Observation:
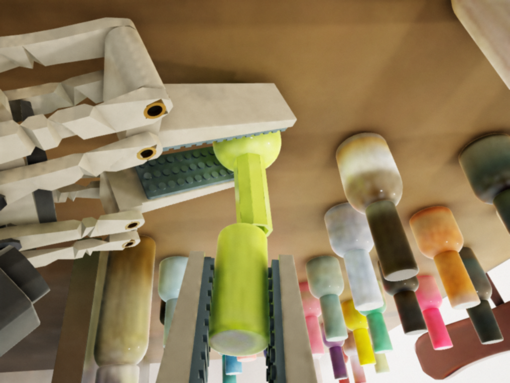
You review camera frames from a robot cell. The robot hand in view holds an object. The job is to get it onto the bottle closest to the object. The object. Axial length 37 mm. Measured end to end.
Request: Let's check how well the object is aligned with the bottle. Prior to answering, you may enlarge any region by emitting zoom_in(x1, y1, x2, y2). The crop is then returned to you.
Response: zoom_in(110, 133, 360, 383)
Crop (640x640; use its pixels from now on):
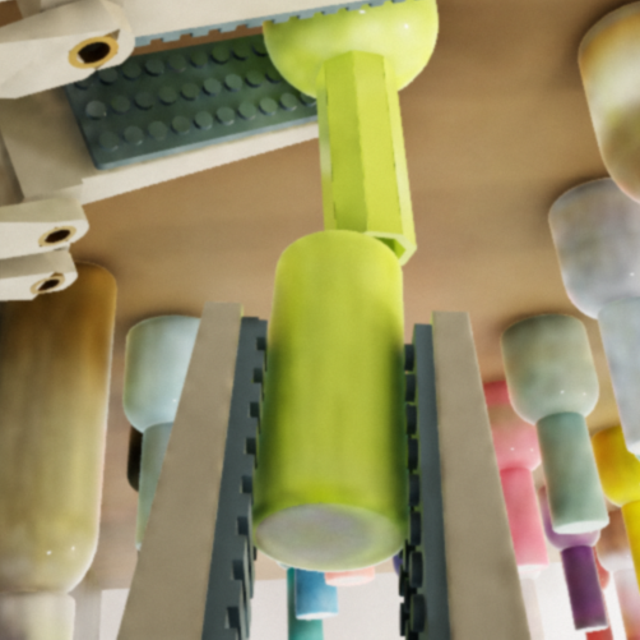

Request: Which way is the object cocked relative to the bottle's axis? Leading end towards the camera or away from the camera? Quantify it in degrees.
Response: away, 13.4 deg

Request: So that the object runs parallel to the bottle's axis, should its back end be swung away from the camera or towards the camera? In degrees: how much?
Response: away, 13.4 deg

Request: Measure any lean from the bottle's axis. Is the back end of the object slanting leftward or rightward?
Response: It slants leftward.

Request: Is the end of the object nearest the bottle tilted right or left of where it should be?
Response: right

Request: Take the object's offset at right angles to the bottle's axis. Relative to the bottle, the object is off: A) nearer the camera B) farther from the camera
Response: A

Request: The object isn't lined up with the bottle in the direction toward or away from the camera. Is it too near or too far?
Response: Too near
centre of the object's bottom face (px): (339, 269)
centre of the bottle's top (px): (371, 253)
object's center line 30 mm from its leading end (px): (330, 479)
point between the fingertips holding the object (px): (333, 379)
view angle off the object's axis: 49.3 deg
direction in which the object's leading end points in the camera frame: [0.01, -0.67, 0.74]
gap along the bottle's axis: 0.006 m
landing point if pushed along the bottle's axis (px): (336, 231)
